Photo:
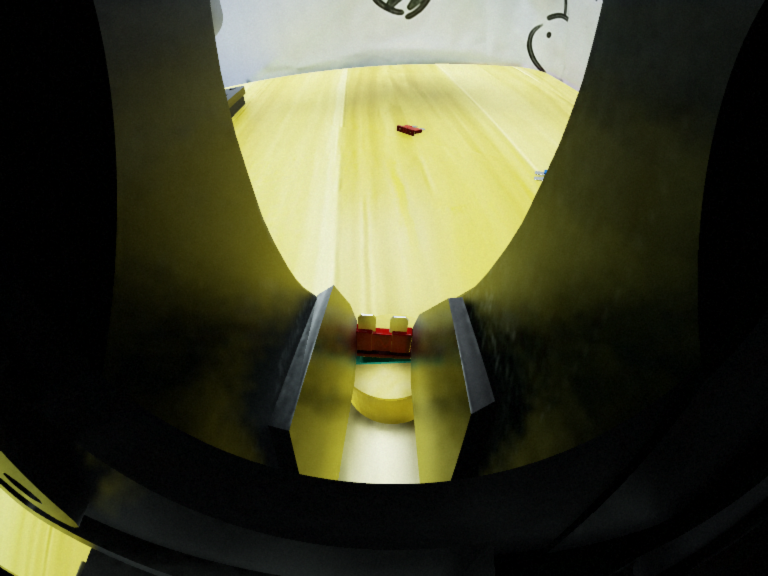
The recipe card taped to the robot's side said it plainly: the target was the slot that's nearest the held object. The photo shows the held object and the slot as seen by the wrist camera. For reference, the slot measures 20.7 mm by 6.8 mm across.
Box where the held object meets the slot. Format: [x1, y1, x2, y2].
[290, 250, 450, 410]
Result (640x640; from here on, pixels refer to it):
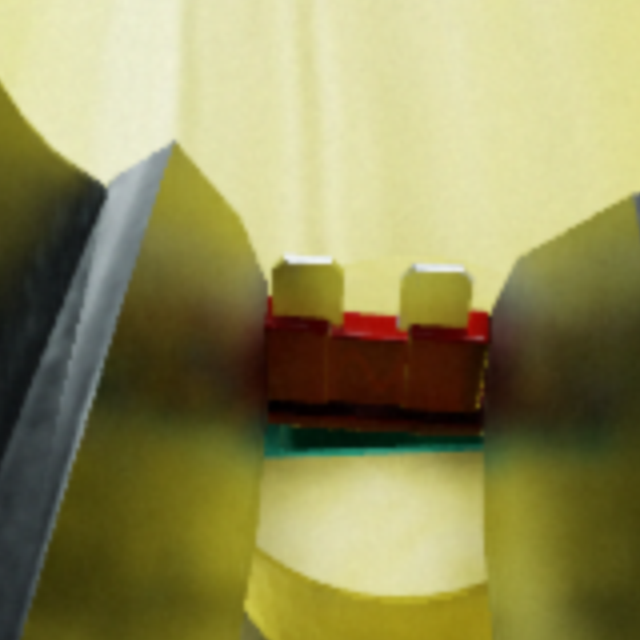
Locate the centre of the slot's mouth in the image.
(405, 412)
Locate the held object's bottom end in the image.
(365, 403)
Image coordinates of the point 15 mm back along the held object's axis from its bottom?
(371, 299)
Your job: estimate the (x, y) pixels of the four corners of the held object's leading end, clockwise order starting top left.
(249, 366), (484, 382), (483, 440), (242, 424)
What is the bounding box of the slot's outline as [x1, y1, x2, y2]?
[278, 373, 534, 451]
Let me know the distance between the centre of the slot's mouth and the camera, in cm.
12.2 cm
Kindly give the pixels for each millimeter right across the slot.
12.1
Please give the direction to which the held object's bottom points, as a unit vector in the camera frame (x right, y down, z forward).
[-0.04, 0.65, 0.76]
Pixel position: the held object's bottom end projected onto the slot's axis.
(404, 399)
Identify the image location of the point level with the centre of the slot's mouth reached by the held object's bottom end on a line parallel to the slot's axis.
(366, 416)
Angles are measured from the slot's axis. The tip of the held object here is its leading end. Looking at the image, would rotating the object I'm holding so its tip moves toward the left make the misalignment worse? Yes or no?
Yes
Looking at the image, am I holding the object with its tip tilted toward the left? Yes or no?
Yes
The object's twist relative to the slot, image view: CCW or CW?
CW
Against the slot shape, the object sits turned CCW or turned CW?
CW
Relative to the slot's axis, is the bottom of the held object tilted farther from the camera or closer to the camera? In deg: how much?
farther, 4°
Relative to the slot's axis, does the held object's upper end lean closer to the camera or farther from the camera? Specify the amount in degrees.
closer, 4°
